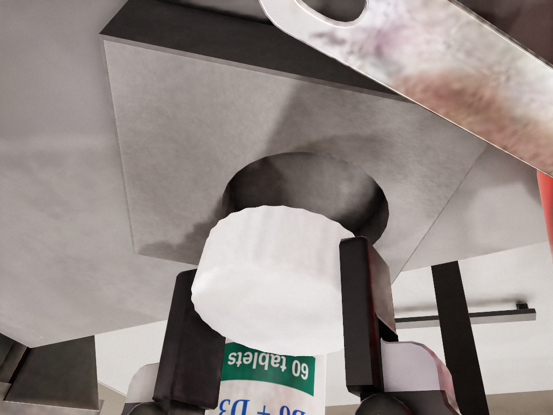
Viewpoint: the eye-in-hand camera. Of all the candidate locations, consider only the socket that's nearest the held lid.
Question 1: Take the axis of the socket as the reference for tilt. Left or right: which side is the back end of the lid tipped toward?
Left

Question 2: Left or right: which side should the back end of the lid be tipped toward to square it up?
Right

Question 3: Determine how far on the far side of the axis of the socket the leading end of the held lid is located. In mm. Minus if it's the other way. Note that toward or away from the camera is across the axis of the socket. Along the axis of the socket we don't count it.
8.8

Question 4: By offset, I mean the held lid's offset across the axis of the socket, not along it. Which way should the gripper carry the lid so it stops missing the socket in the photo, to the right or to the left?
It should carry it to the right.
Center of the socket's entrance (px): [303, 216]
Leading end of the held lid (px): [286, 262]
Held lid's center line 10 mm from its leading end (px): [281, 289]
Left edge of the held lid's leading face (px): [206, 249]
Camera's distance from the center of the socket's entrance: 13.4 cm
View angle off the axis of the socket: 48 degrees
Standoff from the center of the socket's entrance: 12.0 mm
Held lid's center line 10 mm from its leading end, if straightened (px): [283, 289]
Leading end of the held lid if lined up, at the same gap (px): [300, 246]
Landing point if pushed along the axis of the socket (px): [289, 232]
